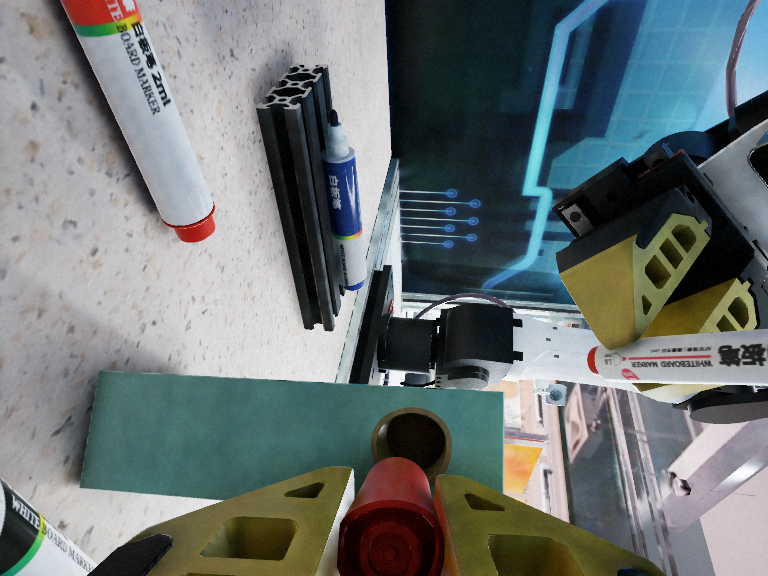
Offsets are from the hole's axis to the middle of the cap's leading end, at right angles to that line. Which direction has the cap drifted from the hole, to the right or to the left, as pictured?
It has drifted to the left.
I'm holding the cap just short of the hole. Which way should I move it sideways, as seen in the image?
Right.
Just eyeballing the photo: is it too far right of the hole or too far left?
It's too far left.
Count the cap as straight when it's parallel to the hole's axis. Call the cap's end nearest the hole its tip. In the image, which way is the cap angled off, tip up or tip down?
Tip up
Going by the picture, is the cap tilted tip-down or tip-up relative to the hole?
tip-up
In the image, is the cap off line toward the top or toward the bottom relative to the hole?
Toward the bottom
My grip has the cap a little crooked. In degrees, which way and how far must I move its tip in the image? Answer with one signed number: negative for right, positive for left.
-3.7°
